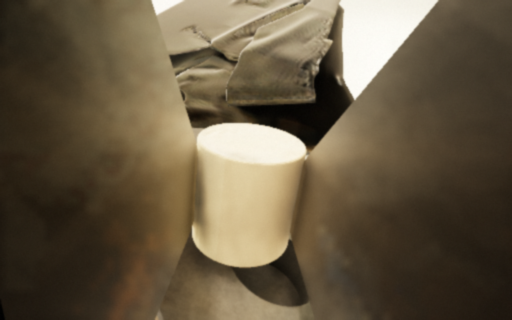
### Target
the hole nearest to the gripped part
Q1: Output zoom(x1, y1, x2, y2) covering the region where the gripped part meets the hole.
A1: zoom(30, 20, 330, 320)
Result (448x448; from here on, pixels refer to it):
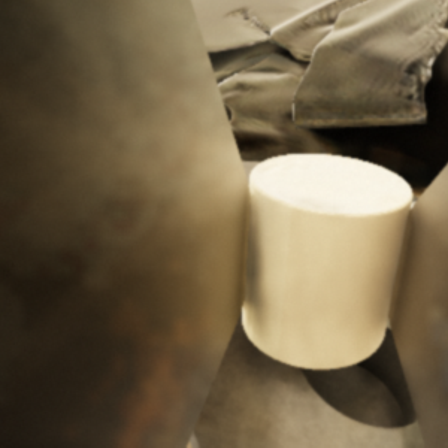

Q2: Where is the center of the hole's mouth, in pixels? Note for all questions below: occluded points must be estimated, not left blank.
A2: (366,364)

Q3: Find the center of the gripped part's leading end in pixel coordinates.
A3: (314,320)

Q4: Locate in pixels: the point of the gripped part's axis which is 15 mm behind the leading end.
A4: (322,253)

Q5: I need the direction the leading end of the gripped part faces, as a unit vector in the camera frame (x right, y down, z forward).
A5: [-0.12, 0.91, 0.40]

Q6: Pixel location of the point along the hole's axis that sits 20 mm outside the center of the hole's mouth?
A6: (405,287)

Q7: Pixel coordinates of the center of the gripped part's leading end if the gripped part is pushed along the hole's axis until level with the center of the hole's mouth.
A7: (306,339)

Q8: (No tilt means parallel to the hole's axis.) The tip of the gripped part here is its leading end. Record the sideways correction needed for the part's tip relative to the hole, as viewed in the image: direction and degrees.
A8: Left, 13°

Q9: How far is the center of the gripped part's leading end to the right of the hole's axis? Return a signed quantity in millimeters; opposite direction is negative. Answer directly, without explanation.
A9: -12.9

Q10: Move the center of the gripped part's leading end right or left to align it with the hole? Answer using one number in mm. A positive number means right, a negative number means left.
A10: 12.9
